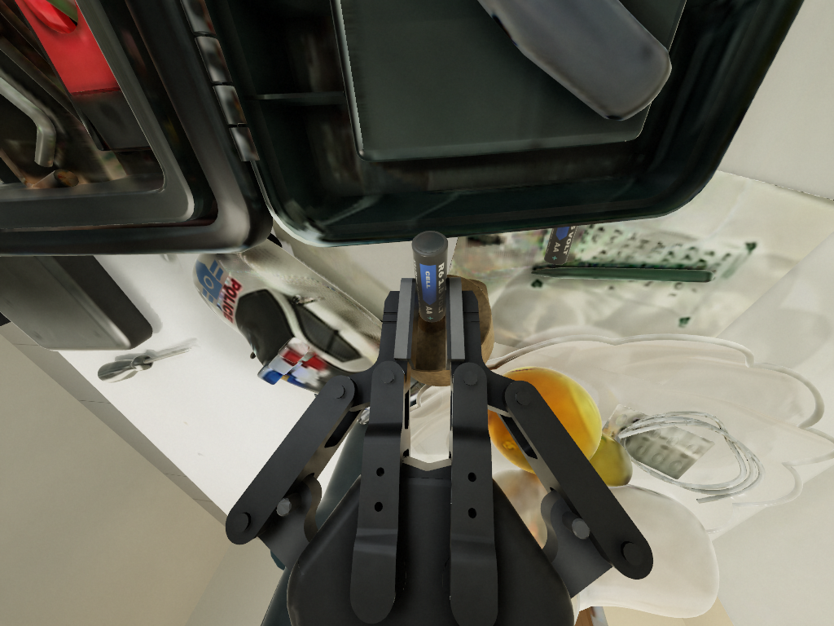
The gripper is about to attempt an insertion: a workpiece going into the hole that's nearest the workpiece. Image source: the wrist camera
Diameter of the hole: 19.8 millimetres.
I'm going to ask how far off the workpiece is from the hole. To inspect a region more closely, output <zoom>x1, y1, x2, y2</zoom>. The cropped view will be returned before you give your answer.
<zoom>370, 230, 490, 350</zoom>
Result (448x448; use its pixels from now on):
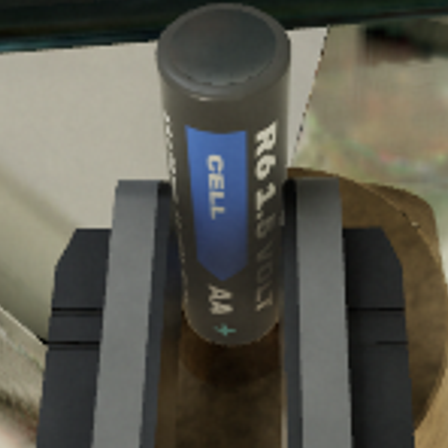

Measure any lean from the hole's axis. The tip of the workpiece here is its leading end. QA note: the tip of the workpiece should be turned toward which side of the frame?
Right

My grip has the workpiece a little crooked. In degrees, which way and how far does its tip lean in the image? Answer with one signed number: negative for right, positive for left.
12°

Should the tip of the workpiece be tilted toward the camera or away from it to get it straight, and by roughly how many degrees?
Toward the camera, 5°

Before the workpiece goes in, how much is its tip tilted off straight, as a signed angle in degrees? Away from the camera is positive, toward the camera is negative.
+5°
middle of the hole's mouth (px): (236, 327)
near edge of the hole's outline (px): (260, 378)
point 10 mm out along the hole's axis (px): (219, 292)
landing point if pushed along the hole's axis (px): (247, 339)
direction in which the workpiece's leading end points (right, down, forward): [0.07, 0.54, 0.84]

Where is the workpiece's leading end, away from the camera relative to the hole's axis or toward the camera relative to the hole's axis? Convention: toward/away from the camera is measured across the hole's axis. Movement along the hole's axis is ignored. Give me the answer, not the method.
toward

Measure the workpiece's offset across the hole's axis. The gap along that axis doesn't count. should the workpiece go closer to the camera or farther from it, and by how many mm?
farther from the camera, 2.7 mm
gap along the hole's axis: 8.7 mm
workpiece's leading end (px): (232, 309)
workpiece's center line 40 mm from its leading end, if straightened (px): (143, 119)
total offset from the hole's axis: 2.8 mm
